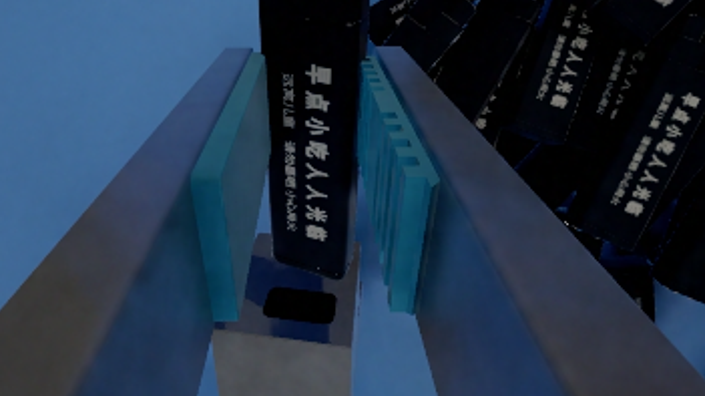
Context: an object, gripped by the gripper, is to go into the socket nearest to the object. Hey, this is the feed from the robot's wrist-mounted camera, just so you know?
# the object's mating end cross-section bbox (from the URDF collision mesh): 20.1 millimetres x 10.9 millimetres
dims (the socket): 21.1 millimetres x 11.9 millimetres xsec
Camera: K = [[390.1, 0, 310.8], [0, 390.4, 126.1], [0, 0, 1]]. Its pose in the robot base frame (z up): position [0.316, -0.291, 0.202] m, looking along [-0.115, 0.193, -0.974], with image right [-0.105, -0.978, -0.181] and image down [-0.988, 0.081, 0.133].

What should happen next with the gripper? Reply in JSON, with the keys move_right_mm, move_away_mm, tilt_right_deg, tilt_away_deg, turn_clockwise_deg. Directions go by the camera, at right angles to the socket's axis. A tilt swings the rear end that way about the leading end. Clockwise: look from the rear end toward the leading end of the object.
{"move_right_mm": -3.8, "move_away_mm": 6.6, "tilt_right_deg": -1, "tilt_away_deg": 6, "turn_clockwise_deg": -13}
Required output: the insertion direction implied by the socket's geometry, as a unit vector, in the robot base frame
[-0.97, 0.13, -0.22]
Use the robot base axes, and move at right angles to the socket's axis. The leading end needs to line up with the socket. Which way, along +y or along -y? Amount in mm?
5 mm +y
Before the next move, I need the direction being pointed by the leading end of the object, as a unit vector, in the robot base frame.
[-0.94, 0.16, -0.31]
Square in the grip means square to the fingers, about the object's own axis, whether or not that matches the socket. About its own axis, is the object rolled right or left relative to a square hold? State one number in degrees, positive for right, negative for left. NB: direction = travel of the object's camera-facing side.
-23
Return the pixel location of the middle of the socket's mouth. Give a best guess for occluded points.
(300, 304)
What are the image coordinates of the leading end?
(312, 257)
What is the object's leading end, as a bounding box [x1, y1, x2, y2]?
[269, 234, 355, 285]
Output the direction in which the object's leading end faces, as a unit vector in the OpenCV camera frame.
[0.00, 0.90, 0.44]
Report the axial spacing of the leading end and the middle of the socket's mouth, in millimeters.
22
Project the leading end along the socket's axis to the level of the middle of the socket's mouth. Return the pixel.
(313, 322)
